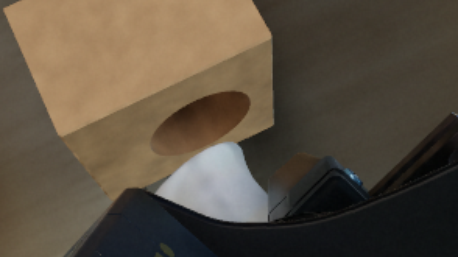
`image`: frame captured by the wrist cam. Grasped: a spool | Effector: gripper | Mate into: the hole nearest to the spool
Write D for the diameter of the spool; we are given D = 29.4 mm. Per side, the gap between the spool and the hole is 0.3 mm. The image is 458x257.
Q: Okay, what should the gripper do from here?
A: Swing the spool's rear end 14° left, pivoting on its leading end. Shift the spool 9.0 mm right and 17.8 mm away from the camera. Then slide it straight in.
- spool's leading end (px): (191, 185)
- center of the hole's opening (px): (200, 125)
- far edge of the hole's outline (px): (209, 144)
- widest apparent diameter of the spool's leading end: 123 px
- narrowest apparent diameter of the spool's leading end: 41 px
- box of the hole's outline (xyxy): [150, 91, 250, 156]
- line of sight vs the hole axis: 66°
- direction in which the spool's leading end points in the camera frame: [-0.63, -0.72, 0.28]
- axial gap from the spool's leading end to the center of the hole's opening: 20.8 mm
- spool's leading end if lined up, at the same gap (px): (234, 189)
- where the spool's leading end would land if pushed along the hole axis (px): (156, 114)
